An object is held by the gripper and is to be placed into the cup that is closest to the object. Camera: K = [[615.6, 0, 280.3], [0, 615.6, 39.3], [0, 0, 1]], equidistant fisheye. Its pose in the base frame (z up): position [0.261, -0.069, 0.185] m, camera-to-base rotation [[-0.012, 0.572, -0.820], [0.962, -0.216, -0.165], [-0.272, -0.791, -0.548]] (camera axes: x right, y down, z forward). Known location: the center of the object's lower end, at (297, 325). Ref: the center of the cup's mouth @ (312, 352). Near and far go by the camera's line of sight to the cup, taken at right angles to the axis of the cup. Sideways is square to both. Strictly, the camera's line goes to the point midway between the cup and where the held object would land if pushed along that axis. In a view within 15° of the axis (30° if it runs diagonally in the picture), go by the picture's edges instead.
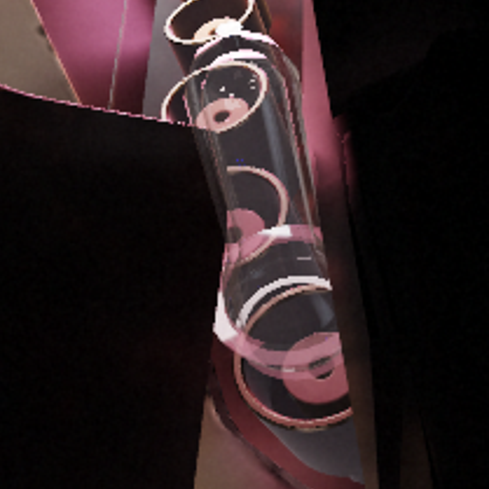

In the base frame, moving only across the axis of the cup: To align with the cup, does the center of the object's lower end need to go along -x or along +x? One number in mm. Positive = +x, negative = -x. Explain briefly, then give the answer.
Move right ≈ -0.1 mm, along [-0.42, 0.91, 0.00]
Move farther from the camera ≈ 3.6 mm, along [-0.91, -0.42, 0.00]
x: -0.1 × -0.42 + 3.6 × -0.91 = -3.2 mm
Answer: -3.2
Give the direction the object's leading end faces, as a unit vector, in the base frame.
[0.04, -0.13, -0.99]
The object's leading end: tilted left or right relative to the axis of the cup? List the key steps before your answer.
Leading end at (297, 325)
50 mm back along its center line: (254, 147)
If it were straight, that would be at (209, 162)
The difference has a component of 46.7 px right
At about 6.95 px/mm, that's 46.7 / 6.95 = 6.7 mm
Its rear end leans asin(6.7 / 50) = 8° that way, so its leading end points left
Answer: Left
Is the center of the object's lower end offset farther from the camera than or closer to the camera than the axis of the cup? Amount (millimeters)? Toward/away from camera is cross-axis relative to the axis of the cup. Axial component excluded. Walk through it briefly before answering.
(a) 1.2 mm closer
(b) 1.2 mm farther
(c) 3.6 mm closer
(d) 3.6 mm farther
Leading end at (297, 325), cup at (312, 352)
Gap along the axis ≈ 19.5 mm
Pushed straight in, it lands at (319, 363)
Its miss has a component of 13.6 px closer to the camera
Scale that way ≈ 3.76 px/mm
Offset = 13.6 / 3.76 = 3.6 mm
Answer: c
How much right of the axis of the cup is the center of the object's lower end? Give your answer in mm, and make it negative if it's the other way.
0.1
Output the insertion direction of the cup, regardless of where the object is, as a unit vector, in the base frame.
[0.00, 0.00, -1.00]
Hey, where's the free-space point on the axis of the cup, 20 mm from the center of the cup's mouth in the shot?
(289, 311)
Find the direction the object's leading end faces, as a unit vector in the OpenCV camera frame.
[0.14, 0.83, 0.53]
